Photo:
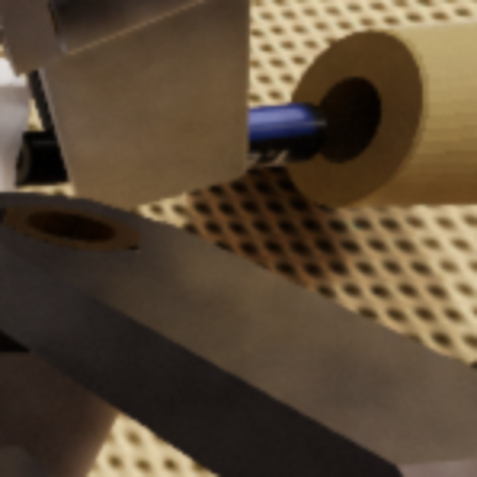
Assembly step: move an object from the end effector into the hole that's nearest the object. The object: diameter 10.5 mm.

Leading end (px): [304, 132]
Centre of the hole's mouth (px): [345, 120]
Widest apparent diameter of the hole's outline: 91 px
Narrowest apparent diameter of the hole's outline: 64 px
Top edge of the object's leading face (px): [307, 100]
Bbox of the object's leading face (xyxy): [279, 100, 331, 163]
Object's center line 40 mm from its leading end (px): [38, 158]
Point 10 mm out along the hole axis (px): [269, 124]
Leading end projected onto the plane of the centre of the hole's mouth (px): [335, 130]
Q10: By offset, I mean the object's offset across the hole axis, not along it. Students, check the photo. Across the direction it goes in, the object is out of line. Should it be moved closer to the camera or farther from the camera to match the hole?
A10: Closer
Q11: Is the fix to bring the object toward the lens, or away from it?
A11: Toward the lens, 1.7 mm.
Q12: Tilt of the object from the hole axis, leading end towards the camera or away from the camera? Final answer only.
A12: Away
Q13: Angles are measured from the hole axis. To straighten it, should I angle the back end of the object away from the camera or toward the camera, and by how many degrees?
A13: Away from the camera, 4.6 degrees
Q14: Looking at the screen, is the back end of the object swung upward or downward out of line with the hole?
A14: downward
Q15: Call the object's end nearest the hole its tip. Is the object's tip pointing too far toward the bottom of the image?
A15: No
